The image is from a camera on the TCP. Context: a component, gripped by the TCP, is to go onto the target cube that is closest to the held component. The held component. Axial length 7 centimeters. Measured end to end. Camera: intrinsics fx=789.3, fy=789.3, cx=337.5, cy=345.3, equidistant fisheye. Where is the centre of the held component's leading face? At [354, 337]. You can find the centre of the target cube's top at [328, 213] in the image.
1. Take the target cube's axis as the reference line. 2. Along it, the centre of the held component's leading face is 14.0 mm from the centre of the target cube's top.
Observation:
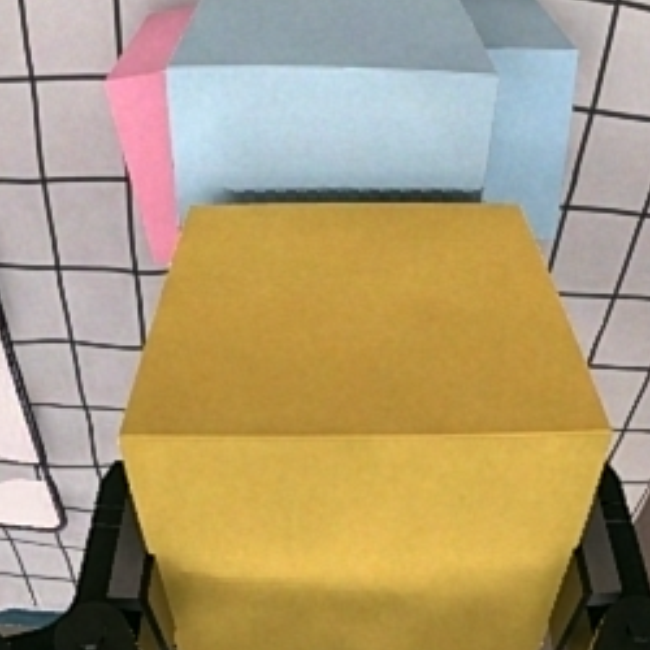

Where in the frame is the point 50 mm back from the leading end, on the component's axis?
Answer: [360, 498]

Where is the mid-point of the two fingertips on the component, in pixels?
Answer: [360, 460]

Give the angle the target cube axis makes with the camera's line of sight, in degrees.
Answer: 31.7 deg

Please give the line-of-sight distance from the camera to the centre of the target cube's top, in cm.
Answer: 18.0 cm

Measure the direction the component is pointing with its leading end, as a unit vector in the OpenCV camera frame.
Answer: [-0.01, -0.60, 0.80]

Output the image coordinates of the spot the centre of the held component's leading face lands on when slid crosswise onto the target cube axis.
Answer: [329, 247]

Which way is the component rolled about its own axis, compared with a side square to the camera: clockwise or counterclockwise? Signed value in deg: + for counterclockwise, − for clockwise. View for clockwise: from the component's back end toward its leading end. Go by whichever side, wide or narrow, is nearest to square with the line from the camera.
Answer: -2.4

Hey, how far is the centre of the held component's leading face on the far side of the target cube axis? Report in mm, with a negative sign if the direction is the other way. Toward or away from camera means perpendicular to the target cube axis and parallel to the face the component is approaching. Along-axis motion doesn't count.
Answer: +25.3

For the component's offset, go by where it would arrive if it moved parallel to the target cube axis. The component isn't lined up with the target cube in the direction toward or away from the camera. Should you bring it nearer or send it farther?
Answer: Nearer

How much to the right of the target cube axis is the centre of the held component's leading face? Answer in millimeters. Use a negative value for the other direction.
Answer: +5.0

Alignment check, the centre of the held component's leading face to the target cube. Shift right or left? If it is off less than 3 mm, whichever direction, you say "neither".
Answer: Left

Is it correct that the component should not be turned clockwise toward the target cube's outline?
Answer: No

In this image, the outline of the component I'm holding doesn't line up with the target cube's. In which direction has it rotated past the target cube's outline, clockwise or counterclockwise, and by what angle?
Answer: Counterclockwise, 2.2°.

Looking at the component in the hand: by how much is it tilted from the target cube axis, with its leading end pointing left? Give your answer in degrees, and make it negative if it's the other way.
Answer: -0.2

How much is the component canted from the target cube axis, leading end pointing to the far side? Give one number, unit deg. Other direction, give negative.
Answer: +4.1

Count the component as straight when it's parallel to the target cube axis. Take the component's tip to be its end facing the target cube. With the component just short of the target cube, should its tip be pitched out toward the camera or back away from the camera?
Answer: Out toward the camera
